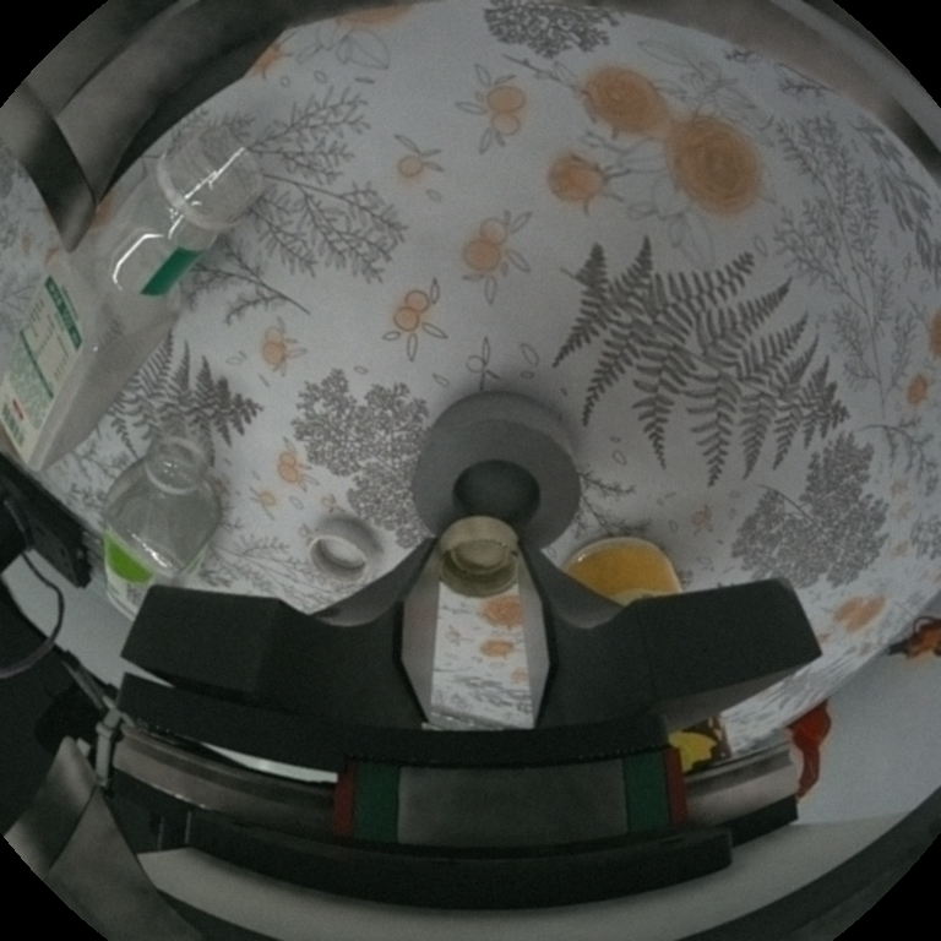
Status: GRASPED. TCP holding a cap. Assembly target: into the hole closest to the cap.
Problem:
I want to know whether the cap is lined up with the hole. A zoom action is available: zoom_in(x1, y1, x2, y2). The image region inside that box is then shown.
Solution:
zoom_in(360, 420, 600, 660)
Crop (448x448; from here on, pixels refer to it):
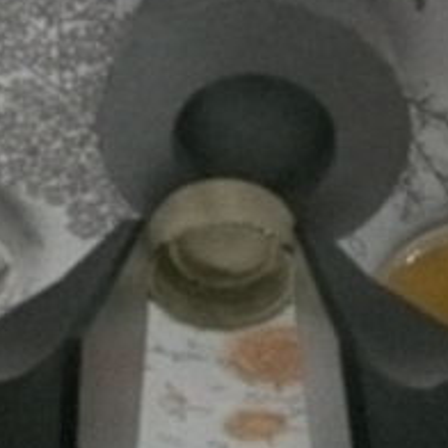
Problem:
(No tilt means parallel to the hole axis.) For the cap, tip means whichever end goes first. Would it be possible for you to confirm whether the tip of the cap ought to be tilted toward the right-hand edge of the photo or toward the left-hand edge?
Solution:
It ought to be tilted toward the right-hand edge.
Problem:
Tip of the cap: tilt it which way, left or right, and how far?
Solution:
3° to the right
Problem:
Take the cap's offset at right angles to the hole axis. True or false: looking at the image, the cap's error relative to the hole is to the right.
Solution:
False
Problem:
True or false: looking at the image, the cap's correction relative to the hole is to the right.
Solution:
True
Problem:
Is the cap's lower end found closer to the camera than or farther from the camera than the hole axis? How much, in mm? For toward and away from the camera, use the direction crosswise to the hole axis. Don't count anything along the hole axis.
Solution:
19.4 mm farther
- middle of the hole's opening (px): [253, 146]
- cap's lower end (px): [223, 236]
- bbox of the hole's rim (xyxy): [170, 73, 336, 210]
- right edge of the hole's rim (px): [335, 152]
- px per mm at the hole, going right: 5.1
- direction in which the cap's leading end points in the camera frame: [0.03, -0.51, 0.86]
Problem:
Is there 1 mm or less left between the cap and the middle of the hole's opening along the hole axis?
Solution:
no
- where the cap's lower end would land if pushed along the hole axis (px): [224, 219]
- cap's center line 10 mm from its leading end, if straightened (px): [219, 270]
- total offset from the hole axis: 19.9 mm
